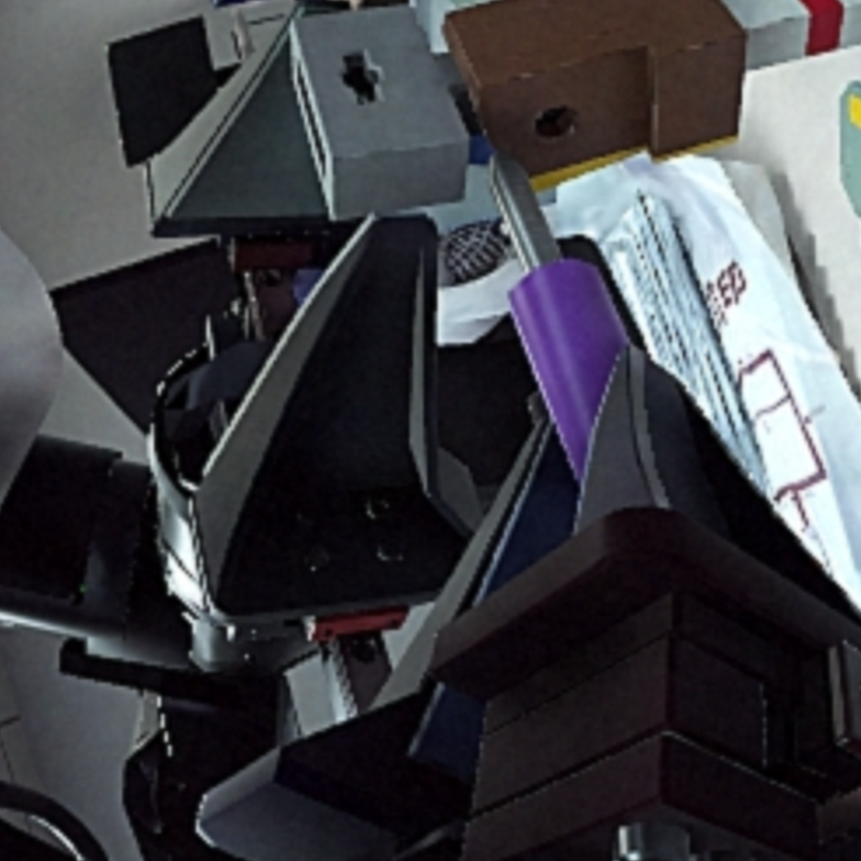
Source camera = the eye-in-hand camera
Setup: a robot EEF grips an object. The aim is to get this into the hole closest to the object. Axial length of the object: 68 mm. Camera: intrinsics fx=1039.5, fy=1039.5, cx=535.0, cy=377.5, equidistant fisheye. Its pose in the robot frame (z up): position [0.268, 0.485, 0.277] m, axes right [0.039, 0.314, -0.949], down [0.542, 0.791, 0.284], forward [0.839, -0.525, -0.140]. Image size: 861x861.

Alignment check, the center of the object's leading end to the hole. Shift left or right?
Right
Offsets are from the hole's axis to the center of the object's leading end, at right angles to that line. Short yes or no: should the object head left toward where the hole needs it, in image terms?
No
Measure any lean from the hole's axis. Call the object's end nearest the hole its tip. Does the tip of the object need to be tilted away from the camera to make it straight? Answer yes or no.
yes
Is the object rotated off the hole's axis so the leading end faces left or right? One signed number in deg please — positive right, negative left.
1
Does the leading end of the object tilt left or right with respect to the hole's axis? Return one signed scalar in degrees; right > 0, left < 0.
1
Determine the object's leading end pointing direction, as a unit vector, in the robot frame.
[-0.08, -1.00, 0.00]
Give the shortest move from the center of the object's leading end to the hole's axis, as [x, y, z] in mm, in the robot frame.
[0.1, -0.1, -12.5]
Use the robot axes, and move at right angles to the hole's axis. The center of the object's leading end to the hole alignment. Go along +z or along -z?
-z
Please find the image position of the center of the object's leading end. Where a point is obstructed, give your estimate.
(498, 157)
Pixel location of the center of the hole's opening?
(555, 125)
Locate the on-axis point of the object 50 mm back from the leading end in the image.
(594, 389)
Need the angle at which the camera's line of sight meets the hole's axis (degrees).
46°
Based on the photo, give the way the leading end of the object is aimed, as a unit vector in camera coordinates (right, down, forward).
[-0.32, -0.83, 0.46]
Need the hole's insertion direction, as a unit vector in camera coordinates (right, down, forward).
[-0.32, -0.79, 0.52]
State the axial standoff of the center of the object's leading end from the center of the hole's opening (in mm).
4.3 mm
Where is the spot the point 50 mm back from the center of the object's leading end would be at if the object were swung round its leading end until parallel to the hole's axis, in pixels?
(596, 376)
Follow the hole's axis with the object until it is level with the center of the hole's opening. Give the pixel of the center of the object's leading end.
(491, 141)
